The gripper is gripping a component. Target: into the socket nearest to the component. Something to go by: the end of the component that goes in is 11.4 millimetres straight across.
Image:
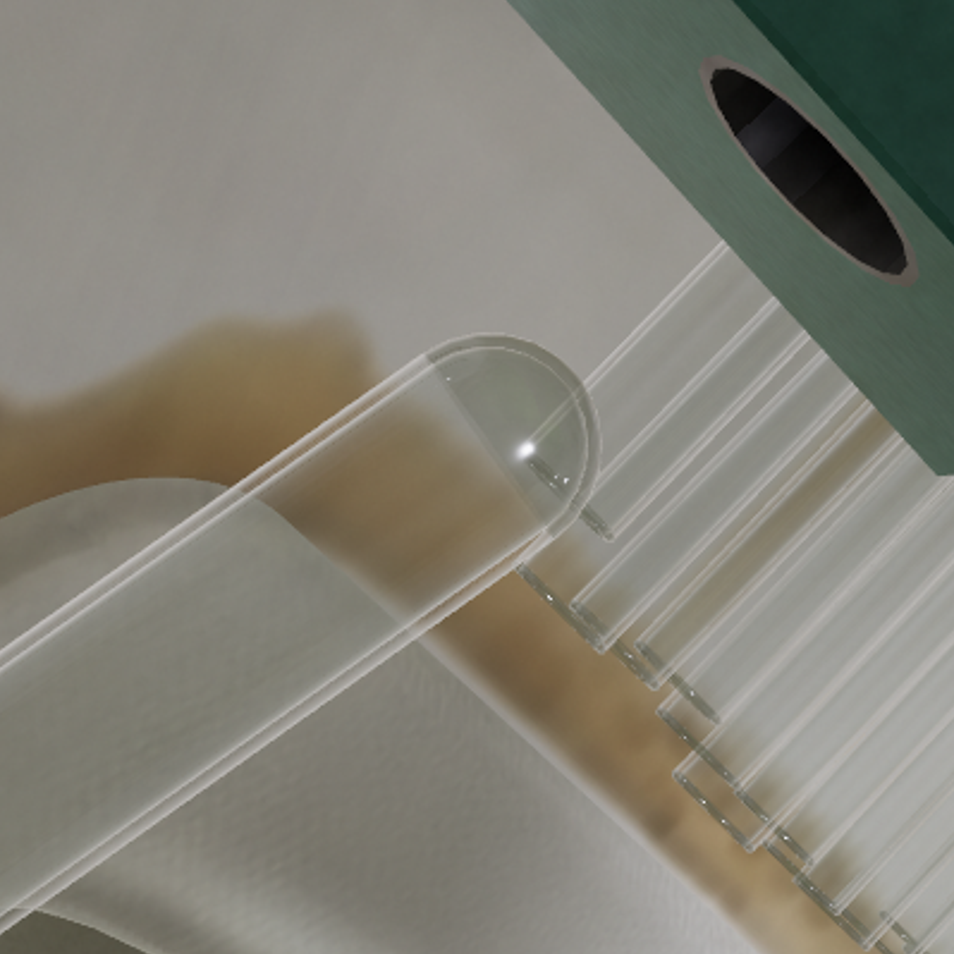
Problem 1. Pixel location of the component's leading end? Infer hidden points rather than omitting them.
(581, 380)
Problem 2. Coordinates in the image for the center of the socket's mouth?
(807, 172)
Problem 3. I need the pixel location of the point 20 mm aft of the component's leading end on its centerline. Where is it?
(252, 613)
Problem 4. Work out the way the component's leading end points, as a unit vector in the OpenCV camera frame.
[0.82, -0.57, 0.07]
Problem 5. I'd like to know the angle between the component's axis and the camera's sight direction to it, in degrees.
86
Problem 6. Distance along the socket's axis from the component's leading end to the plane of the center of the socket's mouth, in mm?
15.0 mm
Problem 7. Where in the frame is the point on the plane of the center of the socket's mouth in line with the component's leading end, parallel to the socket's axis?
(795, 181)
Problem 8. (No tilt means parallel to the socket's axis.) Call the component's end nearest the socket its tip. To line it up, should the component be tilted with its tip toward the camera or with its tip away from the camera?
Tilt it 4° with its tip away from the camera.
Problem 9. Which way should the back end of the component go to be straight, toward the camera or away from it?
Toward the camera, by 4°.
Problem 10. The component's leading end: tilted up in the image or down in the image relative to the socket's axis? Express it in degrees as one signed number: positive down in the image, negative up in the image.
8
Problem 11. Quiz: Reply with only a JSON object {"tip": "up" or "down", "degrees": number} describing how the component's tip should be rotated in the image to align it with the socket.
{"tip": "up", "degrees": 8}
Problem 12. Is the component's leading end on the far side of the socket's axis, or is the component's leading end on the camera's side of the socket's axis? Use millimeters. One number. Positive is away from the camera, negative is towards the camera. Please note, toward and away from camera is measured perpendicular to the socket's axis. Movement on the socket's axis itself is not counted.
3.1
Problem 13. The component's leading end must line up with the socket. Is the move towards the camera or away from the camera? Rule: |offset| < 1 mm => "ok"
towards
